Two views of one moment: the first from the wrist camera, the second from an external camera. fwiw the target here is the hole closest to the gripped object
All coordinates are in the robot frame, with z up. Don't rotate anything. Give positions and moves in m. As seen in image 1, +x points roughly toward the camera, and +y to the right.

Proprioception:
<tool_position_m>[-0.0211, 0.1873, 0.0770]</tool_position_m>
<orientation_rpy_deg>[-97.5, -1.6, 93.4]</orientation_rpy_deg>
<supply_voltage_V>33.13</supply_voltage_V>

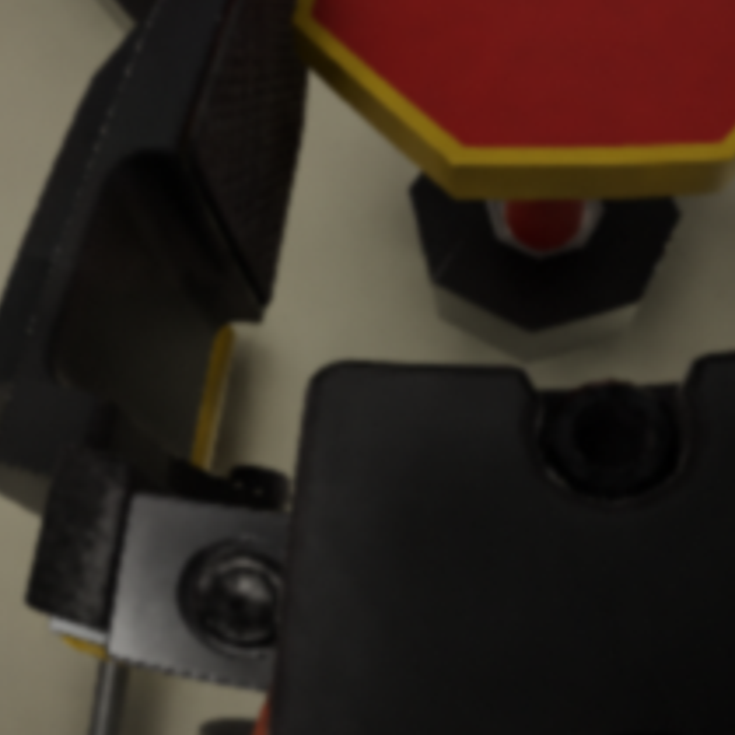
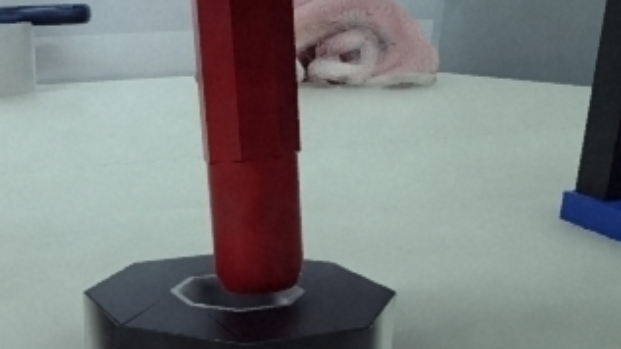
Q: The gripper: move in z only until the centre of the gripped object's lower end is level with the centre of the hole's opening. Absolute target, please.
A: [-0.0211, 0.1873, 0.0755]
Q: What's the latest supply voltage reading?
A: 33.13 V
